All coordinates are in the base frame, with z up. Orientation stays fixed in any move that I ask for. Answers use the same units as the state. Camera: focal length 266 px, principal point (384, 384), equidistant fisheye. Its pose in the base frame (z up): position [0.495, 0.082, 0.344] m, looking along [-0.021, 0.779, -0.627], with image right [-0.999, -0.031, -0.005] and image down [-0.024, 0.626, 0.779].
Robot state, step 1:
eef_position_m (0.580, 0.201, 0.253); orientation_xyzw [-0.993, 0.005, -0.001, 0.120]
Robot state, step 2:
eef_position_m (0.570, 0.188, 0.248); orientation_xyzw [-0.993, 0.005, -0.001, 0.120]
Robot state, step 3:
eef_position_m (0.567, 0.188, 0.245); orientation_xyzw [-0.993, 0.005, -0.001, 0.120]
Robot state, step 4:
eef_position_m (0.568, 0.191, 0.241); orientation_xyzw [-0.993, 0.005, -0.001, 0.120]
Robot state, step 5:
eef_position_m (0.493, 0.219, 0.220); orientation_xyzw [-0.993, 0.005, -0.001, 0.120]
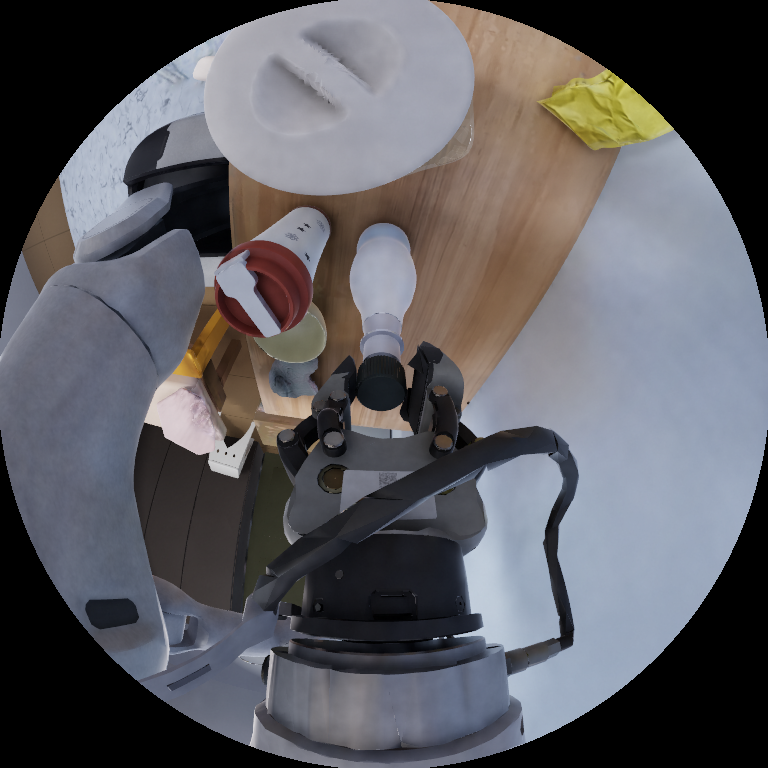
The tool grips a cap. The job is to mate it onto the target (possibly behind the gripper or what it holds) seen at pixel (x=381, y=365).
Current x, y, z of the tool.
(0.493, 0.219, 0.220)
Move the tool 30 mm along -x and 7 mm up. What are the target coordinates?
(0.463, 0.219, 0.227)
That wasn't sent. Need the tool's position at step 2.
(0.570, 0.188, 0.248)
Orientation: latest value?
[-0.993, 0.005, -0.001, 0.120]
